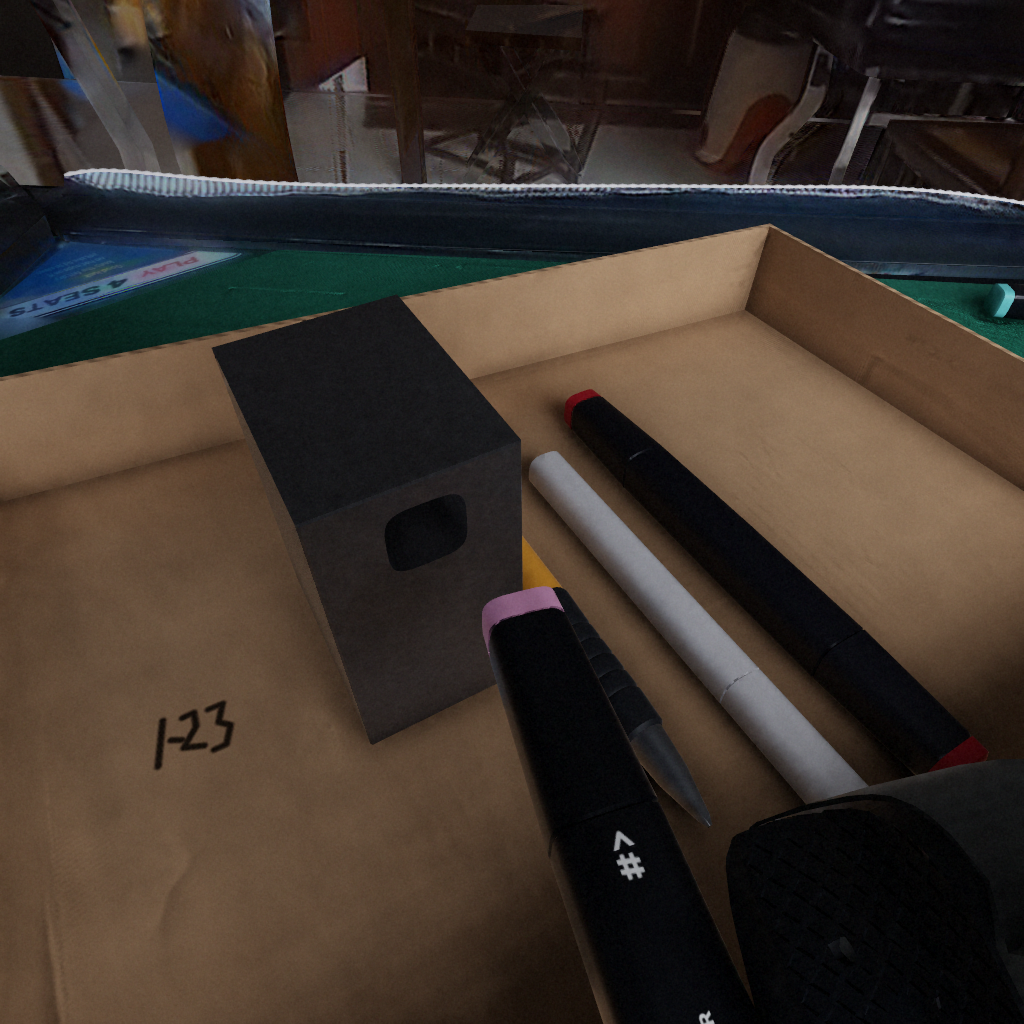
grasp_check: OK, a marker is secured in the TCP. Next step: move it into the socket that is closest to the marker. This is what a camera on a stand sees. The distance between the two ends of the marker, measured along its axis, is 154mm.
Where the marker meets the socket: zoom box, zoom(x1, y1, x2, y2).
zoom(310, 340, 890, 920)
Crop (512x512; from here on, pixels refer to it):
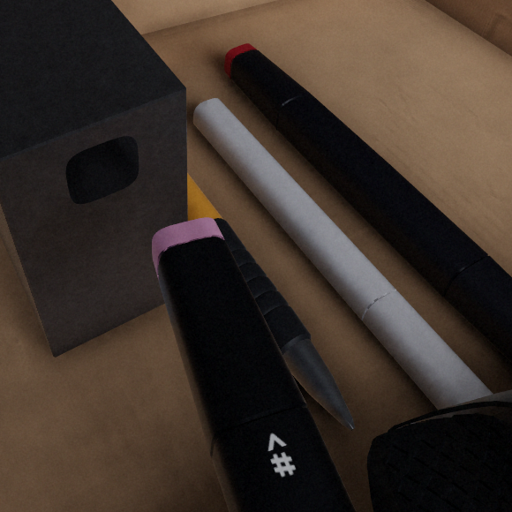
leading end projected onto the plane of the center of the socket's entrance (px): (130, 162)
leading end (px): (182, 238)
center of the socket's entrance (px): (103, 170)
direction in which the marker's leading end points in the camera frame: [-0.30, -0.70, 0.65]
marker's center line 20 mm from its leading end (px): (219, 333)
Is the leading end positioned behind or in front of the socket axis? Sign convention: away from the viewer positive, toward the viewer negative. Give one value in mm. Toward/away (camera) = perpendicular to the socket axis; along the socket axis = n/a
+2.3
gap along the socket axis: 22.2 mm
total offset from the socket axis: 6.0 mm
